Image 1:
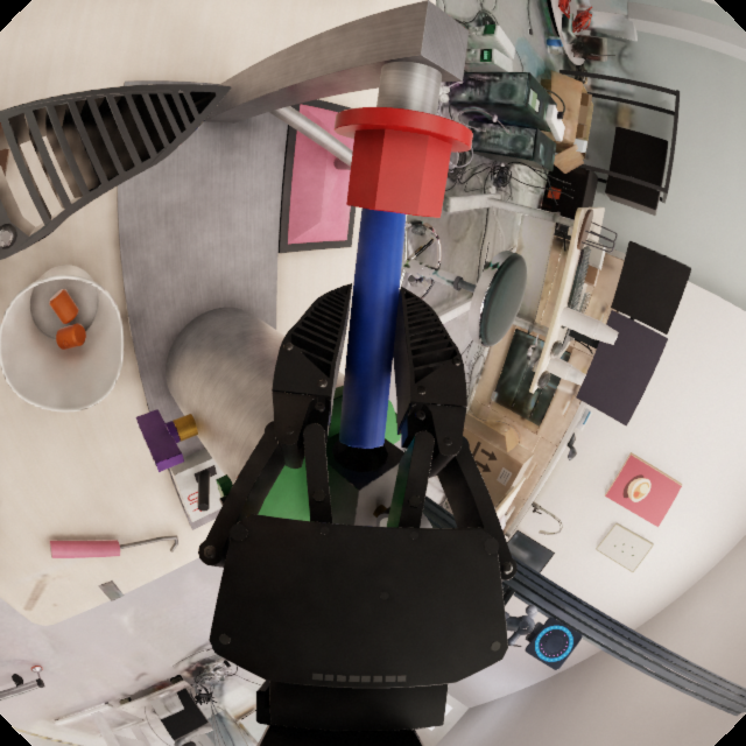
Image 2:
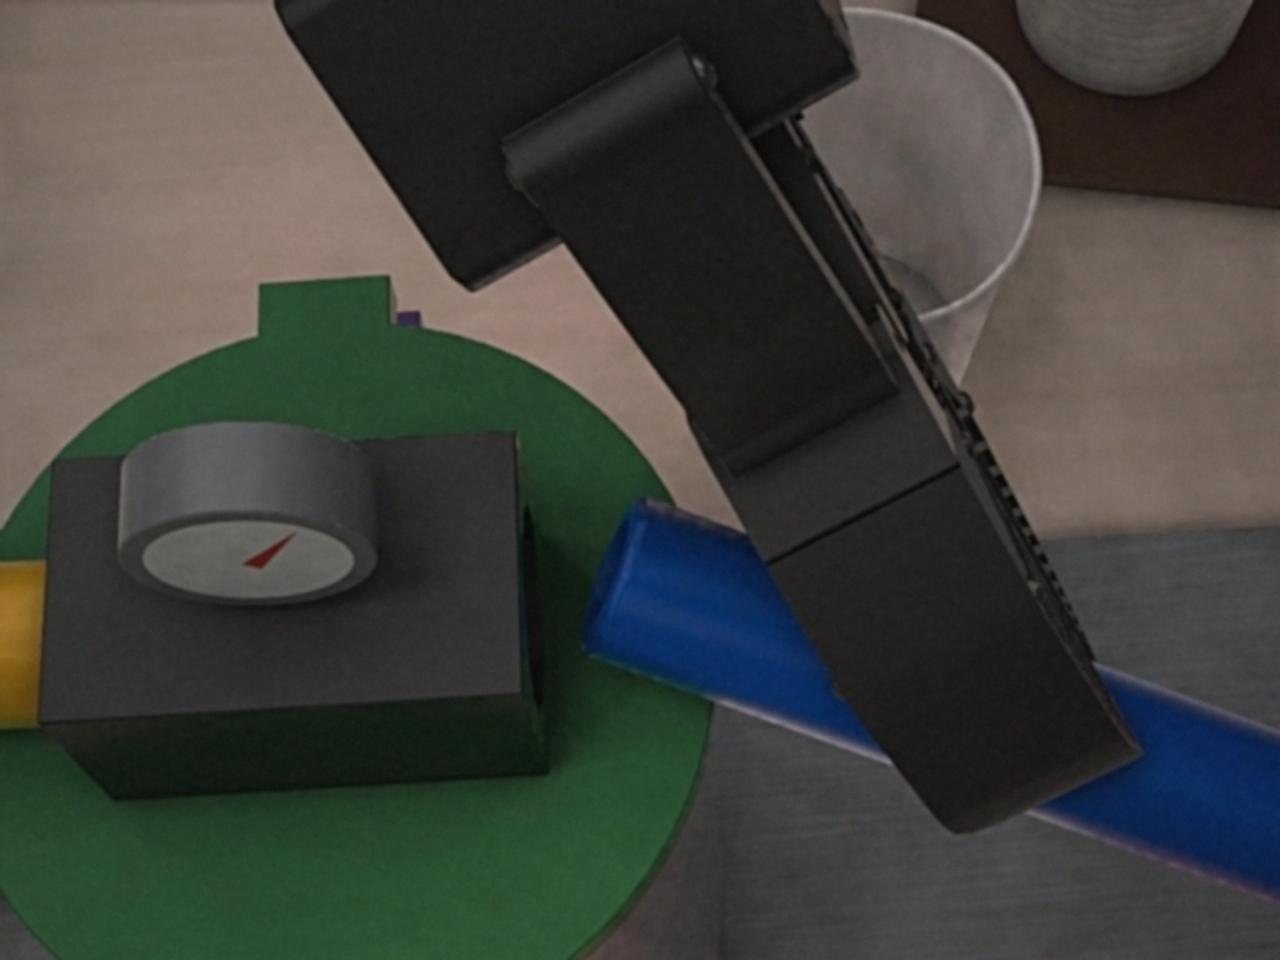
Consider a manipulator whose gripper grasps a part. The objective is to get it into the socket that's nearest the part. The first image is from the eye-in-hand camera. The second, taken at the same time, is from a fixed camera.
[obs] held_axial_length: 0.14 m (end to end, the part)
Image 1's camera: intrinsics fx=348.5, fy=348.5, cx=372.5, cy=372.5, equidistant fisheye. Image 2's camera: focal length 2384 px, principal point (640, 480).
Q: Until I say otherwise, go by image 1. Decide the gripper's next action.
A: Tilt the part's rear end 3° right and 26° towards the camera, pivoting on its leading end. Shift the part 4 mm away from the camera. Then slide it straight in.

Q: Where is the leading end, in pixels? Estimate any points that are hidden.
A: (361, 442)

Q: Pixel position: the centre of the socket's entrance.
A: (360, 452)

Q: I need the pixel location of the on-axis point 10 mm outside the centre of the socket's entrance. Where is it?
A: (362, 438)

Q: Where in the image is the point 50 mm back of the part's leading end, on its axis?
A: (370, 341)

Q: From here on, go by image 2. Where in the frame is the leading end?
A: (608, 572)

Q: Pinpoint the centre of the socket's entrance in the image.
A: (532, 608)

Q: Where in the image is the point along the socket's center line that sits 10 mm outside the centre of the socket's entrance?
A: (603, 603)

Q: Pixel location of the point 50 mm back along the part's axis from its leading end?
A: (934, 691)

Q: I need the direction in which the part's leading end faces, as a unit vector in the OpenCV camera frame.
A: [-0.93, -0.35, -0.13]

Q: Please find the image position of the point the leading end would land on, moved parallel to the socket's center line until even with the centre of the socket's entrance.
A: (529, 577)

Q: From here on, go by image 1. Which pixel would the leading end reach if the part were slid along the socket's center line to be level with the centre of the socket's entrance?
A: (358, 457)
